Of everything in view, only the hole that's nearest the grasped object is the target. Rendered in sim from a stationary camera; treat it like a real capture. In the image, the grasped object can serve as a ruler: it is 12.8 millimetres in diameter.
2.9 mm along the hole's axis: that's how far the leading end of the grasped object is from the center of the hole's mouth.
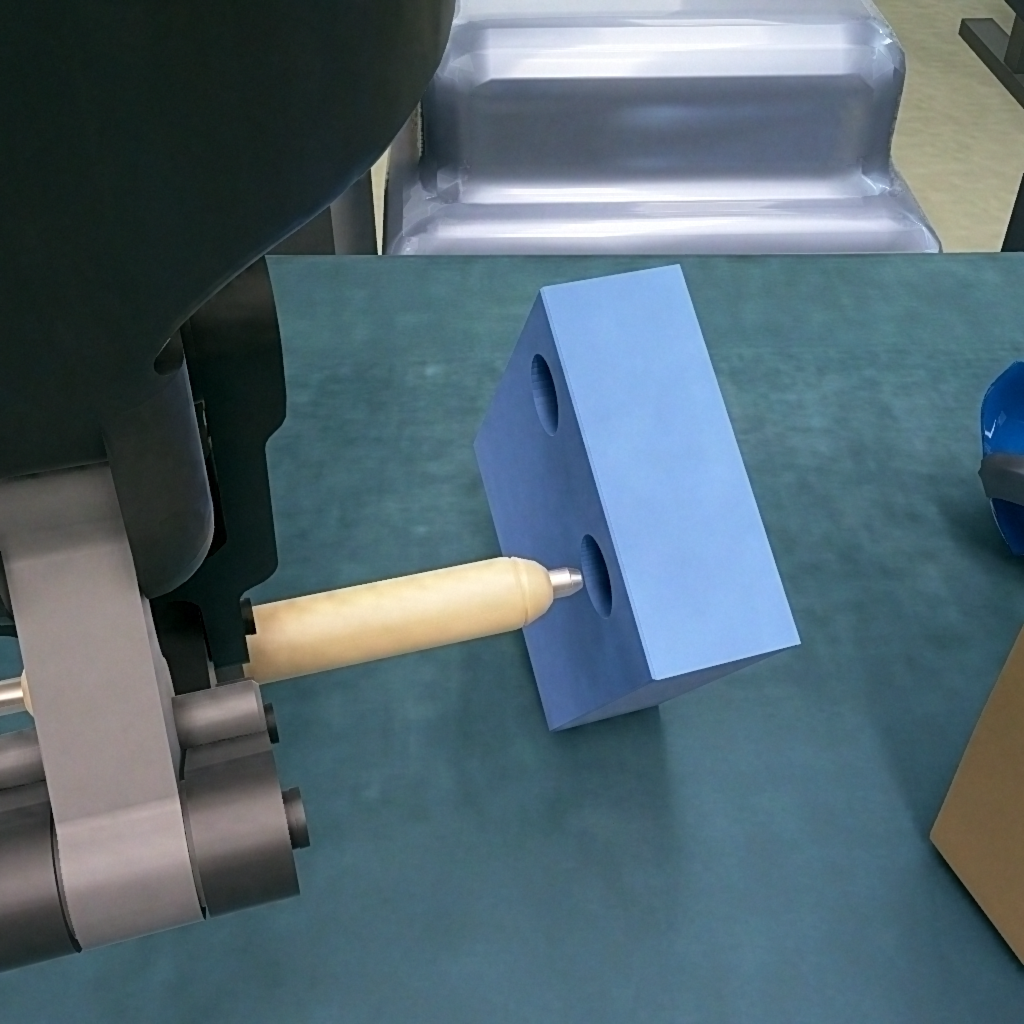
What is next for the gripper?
It's lined up and straight, so guide it straight in.
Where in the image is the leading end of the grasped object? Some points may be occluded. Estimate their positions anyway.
(581, 578)
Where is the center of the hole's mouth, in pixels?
(596, 576)
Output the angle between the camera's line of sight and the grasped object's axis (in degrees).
73.6°
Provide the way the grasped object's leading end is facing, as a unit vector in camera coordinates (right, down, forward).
[0.95, -0.18, 0.24]
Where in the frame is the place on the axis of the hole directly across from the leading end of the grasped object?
(580, 580)
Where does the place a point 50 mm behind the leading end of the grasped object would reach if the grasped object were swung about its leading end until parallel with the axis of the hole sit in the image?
(297, 643)
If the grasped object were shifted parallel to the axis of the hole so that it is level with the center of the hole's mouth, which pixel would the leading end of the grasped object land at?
(596, 574)
